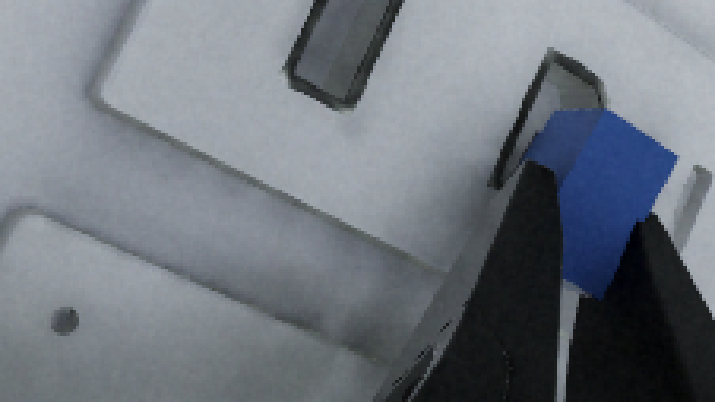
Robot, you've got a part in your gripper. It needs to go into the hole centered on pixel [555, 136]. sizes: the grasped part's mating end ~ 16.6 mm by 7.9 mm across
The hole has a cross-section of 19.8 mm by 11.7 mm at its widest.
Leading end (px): [530, 194]
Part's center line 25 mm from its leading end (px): [600, 203]
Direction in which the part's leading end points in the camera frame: [-0.32, -0.03, 0.95]
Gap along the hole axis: 3.6 mm
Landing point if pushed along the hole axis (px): [517, 192]
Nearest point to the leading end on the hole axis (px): [569, 137]

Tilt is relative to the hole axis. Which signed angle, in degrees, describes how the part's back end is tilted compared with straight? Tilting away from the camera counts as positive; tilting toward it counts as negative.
-11°

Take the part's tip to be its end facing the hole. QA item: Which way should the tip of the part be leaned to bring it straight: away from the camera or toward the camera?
The tip should be leaned 11° toward the camera.

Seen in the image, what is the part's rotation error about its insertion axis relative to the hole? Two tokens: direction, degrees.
clockwise 5

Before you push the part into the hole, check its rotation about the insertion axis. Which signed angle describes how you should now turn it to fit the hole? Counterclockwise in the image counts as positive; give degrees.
+5°

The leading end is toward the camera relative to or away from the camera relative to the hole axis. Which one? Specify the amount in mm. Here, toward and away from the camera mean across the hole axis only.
Toward, 5.6 mm

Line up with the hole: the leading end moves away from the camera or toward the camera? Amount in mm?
Away, 5.6 mm

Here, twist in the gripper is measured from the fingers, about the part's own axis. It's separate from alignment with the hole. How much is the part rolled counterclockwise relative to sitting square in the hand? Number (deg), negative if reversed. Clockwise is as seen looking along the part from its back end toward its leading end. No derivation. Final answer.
-8
